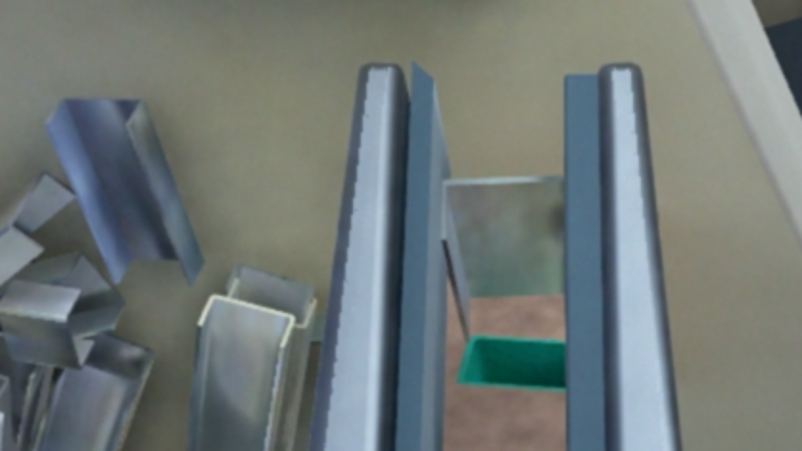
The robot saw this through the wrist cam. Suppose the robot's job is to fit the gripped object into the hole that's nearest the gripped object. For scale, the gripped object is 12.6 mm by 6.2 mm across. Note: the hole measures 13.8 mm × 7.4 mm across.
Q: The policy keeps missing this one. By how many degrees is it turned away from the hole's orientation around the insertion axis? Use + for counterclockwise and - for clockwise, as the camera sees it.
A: 10°

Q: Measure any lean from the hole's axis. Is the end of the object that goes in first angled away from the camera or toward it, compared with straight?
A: away

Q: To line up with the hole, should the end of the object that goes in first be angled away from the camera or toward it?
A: toward

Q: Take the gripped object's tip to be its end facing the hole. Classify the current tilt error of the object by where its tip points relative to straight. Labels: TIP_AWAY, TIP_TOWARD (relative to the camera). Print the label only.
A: TIP_AWAY

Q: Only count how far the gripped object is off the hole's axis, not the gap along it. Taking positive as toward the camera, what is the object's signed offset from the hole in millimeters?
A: +2.9 mm

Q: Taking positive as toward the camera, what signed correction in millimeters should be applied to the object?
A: -2.9 mm
